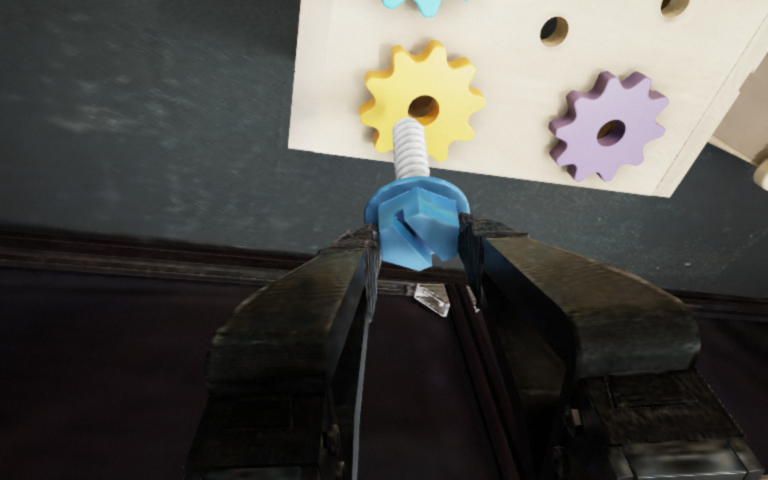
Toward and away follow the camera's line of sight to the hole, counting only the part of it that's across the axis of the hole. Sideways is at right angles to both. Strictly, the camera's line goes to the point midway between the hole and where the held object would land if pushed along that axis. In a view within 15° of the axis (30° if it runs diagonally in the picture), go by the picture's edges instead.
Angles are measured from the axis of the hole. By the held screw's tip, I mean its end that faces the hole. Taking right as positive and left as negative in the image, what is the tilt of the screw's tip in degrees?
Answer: 9.2°

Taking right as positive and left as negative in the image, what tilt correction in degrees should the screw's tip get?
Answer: -9.2°

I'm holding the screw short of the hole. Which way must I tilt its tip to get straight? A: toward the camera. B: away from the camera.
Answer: B

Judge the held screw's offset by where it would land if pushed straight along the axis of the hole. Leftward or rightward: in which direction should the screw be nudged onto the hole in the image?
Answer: Rightward

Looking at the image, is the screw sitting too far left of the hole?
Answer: Yes

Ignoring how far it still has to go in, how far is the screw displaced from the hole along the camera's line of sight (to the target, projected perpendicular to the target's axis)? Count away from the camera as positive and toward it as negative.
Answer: -4.4 mm

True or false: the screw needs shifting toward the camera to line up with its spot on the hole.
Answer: False
